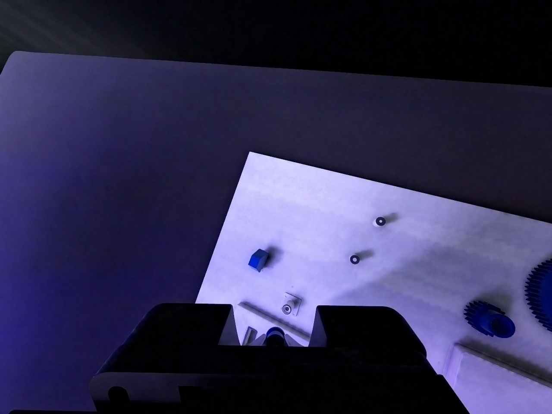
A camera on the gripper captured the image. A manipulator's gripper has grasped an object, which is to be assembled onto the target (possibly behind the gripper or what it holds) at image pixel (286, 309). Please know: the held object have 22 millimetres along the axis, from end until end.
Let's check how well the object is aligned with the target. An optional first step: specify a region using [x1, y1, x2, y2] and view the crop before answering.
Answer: [220, 290, 320, 390]
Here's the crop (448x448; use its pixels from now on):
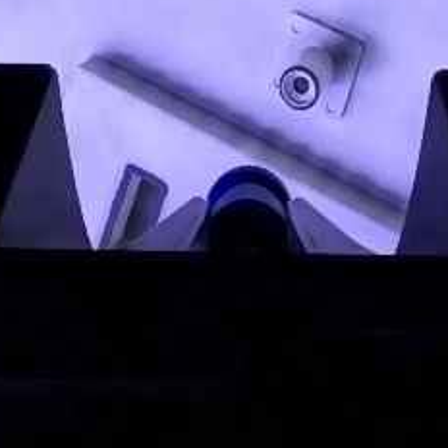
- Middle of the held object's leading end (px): (249, 213)
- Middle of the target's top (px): (298, 88)
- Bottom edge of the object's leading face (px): (249, 264)
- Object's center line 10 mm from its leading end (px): (249, 238)
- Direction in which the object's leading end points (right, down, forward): [-0.01, 0.24, 0.97]
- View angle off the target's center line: 22°
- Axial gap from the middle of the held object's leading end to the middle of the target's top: 37.0 mm
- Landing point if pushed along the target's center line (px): (300, 131)
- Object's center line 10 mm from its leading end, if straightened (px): (230, 242)
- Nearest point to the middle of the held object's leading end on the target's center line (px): (247, 160)

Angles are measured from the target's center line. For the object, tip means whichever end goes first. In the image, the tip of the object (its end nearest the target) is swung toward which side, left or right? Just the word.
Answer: left

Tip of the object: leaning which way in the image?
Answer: Left

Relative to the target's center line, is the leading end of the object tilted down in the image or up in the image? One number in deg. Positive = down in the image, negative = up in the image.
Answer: 4

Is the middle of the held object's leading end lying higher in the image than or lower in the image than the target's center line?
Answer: Lower

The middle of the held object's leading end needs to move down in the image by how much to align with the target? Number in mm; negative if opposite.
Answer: -8.1
